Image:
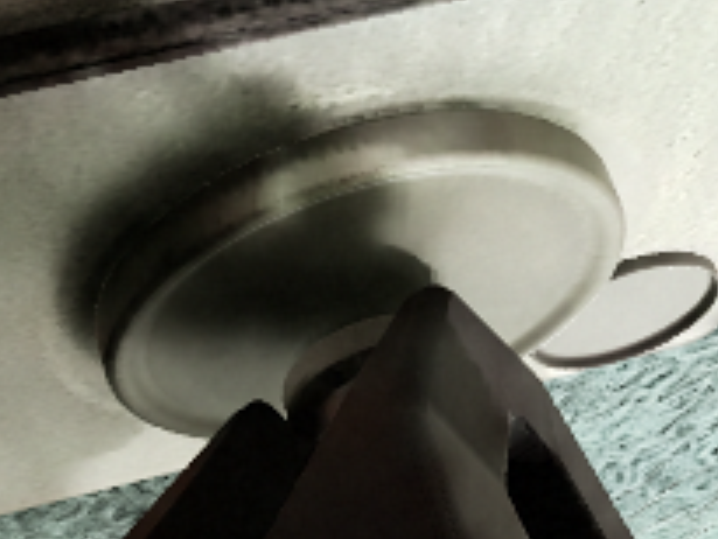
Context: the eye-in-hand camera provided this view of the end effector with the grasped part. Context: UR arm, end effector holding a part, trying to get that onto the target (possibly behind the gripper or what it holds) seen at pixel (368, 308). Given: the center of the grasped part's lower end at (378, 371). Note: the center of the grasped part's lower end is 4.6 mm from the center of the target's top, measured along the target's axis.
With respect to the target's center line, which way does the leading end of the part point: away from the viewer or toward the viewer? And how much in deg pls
8° away

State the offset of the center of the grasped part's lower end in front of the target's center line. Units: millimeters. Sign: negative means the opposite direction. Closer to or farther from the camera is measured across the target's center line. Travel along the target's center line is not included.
-2.6

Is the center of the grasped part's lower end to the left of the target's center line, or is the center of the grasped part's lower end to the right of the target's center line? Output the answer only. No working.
left

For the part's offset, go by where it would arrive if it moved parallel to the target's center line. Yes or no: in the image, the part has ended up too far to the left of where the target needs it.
Yes

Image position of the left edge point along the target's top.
(112, 394)

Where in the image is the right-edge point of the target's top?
(626, 222)

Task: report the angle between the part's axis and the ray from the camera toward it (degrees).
57

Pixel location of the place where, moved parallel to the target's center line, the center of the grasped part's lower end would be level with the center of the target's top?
(362, 325)
